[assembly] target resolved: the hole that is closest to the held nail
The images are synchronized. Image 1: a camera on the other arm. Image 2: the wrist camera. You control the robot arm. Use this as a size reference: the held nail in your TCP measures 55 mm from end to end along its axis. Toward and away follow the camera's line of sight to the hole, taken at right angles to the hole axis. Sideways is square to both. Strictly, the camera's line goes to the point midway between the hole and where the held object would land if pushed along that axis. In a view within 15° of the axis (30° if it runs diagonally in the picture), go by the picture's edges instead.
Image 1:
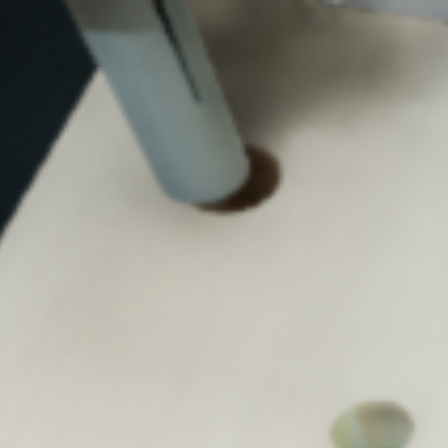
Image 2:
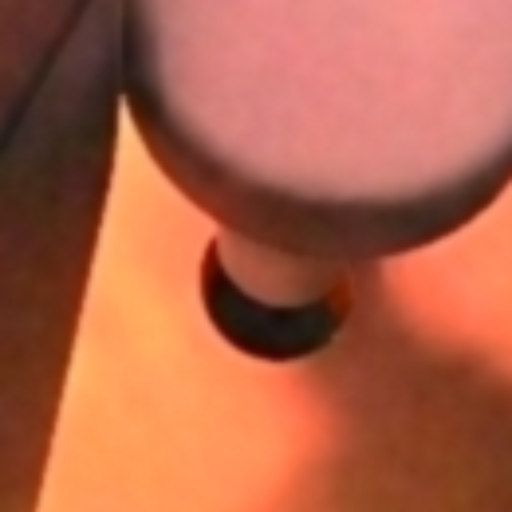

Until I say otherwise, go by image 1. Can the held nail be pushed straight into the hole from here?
Not yet. Swing the held nail's tail end 2° right and 4° closer to the camera, pivoting on its bottom. Shift the held nail 3 mm right and 1 mm farther from the camera. Then guide it straight in.
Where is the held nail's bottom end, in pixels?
[205, 176]
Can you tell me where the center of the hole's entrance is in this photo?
[230, 178]
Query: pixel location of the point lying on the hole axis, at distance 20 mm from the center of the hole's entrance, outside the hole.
[192, 78]
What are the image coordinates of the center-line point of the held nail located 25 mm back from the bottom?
[146, 43]
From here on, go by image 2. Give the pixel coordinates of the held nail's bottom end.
[283, 238]
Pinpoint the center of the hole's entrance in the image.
[276, 279]
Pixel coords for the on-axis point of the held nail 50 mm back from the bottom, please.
[337, 18]
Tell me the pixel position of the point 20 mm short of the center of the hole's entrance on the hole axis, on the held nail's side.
[276, 214]
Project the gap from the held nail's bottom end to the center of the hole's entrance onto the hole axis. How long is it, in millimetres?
2 mm
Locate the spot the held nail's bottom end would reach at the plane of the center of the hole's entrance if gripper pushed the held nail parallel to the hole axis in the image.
[283, 246]
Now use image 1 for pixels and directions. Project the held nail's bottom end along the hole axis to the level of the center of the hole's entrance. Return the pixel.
[209, 187]
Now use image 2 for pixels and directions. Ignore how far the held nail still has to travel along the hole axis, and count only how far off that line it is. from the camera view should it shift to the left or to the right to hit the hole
to the left
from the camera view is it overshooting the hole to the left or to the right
to the right
